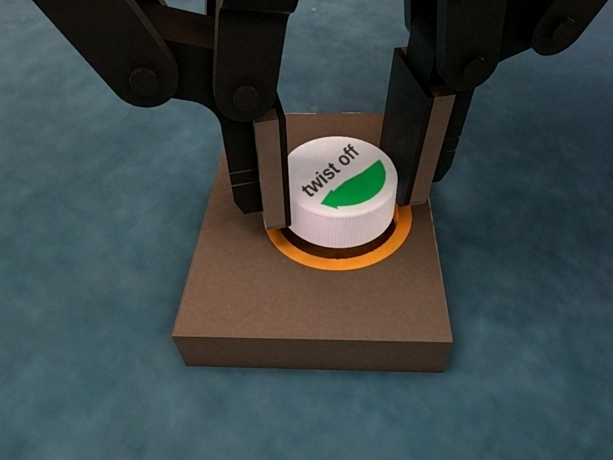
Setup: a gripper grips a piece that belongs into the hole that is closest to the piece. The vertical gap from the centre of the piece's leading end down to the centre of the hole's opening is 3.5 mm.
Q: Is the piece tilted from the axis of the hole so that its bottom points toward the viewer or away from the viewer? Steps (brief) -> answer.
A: If it were straight, the piece would be seen about 46° from end-on
It's seen about 44° from end-on
Its tail end leans 46 - 44 = 2° toward the viewer, so its bottom points away from the viewer
=> away
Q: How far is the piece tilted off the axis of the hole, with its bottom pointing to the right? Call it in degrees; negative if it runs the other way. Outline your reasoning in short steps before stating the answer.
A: Bottom at (336, 203)
10 mm back along its center line: (338, 178)
If it were straight, that would be at (336, 177)
The difference has a component of 2.0 px to the right
At about 3.64 px/mm, that's 2.0 / 3.64 = 0.5 mm
Its tail end leans asin(0.5 / 10) = 3° that way, so its bottom points to the left
=> -3
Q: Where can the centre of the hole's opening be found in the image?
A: (337, 212)
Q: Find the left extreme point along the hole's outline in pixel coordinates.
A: (277, 213)
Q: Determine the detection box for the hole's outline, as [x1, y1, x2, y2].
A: [277, 172, 398, 259]
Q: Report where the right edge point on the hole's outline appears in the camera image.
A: (398, 211)
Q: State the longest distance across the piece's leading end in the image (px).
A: 114
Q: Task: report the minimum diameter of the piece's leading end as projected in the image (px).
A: 82
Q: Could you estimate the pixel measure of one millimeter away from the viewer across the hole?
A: 2.4
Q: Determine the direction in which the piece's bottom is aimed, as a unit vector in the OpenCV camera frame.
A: [0.00, 0.65, 0.76]
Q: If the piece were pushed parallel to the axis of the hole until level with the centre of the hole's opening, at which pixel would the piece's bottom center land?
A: (336, 212)
